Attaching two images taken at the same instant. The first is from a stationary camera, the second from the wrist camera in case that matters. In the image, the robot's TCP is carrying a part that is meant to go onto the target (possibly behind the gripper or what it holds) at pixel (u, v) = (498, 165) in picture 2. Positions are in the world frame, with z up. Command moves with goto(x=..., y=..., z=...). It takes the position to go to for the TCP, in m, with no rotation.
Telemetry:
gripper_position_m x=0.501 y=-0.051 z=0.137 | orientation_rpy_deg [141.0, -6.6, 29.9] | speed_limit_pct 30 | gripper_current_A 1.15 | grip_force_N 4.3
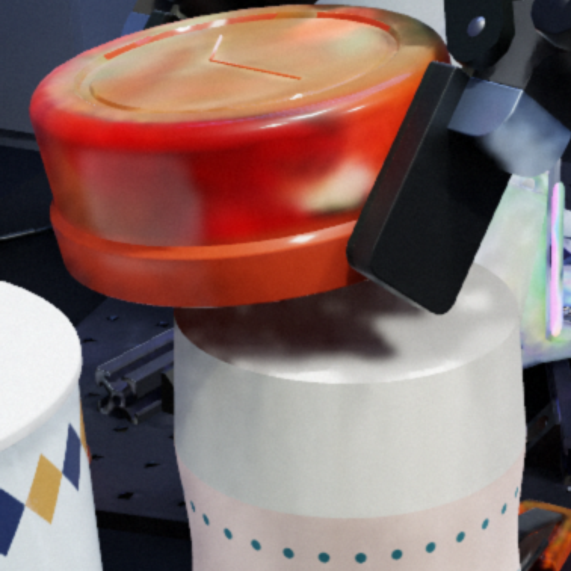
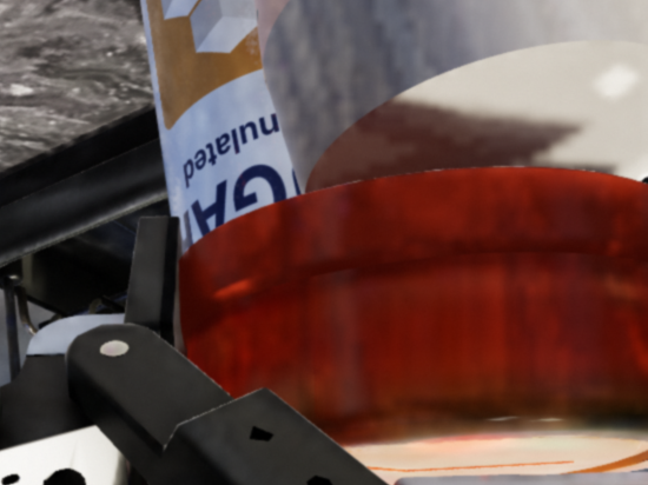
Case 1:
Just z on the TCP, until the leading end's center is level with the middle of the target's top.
goto(x=0.501, y=-0.051, z=0.124)
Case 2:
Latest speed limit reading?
30%
